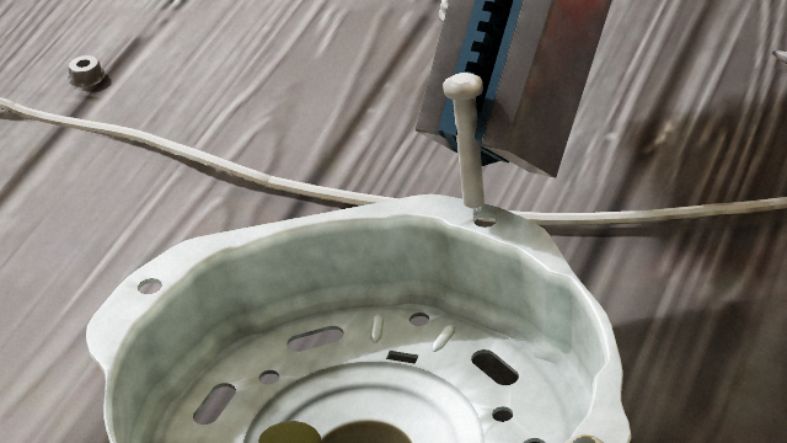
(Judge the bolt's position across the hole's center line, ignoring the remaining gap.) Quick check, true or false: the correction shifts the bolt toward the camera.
True
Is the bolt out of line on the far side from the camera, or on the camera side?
On the far side from the camera, 3 mm.
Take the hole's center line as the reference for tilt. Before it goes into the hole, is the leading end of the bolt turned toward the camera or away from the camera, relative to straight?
toward
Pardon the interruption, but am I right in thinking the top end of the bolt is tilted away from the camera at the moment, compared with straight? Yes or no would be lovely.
Yes
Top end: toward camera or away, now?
away
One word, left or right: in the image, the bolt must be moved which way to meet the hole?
right
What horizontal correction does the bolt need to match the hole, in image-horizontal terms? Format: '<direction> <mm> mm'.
right 2 mm
